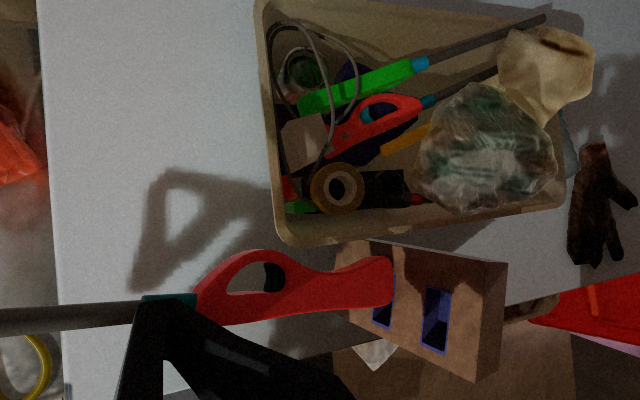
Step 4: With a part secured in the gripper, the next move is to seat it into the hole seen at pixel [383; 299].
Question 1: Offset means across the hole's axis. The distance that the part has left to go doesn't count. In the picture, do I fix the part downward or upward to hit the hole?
Fix it downward in the picture.
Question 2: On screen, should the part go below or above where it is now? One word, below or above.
below
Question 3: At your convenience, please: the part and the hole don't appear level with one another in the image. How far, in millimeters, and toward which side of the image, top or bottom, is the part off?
Toward the top, 14.5 mm
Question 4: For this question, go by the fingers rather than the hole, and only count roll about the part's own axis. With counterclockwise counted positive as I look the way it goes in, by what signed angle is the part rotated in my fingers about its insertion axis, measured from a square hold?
35°
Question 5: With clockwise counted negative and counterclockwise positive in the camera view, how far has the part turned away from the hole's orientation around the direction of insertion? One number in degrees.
+10°
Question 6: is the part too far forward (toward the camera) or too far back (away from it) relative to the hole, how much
too far forward, 5.4 mm
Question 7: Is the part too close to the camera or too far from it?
Too close
